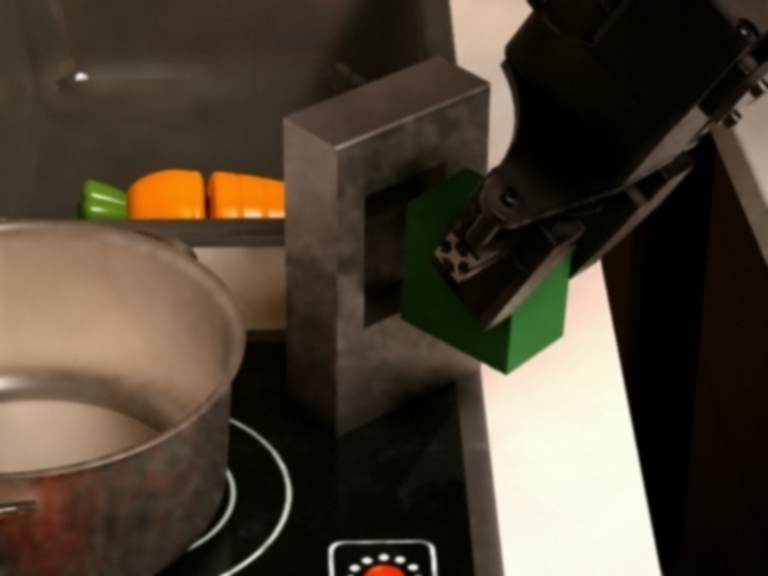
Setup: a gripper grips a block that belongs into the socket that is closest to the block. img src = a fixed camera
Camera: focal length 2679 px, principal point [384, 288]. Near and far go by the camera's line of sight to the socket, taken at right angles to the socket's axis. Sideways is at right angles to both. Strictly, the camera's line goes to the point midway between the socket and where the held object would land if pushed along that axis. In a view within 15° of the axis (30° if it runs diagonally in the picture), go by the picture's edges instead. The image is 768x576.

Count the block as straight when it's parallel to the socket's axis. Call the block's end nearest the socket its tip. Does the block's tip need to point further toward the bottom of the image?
No

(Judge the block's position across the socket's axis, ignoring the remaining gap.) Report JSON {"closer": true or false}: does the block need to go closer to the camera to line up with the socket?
{"closer": true}

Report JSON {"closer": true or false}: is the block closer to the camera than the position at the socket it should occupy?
{"closer": false}

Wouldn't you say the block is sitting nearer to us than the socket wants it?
No

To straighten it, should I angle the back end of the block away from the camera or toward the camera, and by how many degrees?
Toward the camera, 9 degrees

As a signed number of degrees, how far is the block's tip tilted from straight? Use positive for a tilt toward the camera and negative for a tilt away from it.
+9°

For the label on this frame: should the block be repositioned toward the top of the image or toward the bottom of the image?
Bottom
